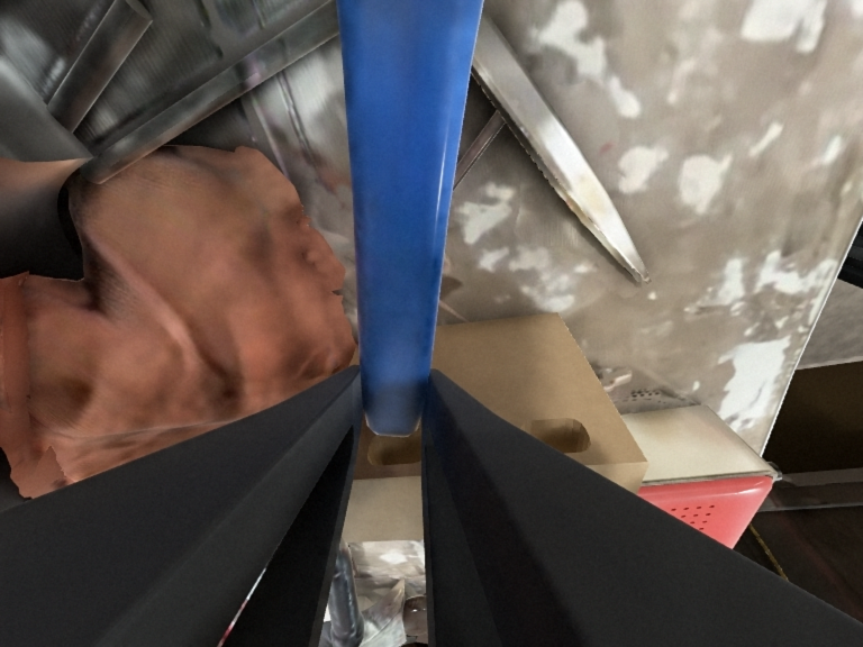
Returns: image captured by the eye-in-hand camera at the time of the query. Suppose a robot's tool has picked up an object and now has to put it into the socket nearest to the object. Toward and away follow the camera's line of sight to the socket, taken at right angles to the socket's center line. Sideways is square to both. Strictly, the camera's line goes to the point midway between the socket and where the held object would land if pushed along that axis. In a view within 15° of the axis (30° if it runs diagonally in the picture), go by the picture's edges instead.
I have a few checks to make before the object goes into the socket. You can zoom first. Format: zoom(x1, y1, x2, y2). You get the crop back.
zoom(200, 230, 520, 550)
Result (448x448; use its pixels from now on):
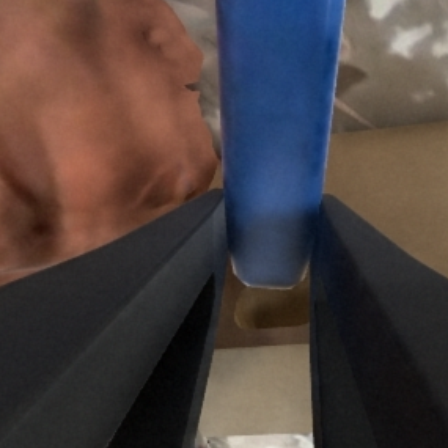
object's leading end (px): [270, 277]
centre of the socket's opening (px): [276, 303]
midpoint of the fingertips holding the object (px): [272, 221]
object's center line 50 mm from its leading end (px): [279, 72]
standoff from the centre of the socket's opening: 0.87 cm
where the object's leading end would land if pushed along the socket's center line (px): [279, 303]
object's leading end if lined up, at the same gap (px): [267, 277]
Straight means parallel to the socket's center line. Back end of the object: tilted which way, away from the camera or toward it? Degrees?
Toward the camera, 13°
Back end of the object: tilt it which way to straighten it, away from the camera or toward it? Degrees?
Away from the camera, 13°
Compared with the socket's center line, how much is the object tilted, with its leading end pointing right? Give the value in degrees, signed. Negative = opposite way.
-11
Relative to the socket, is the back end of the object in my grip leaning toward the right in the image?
Yes
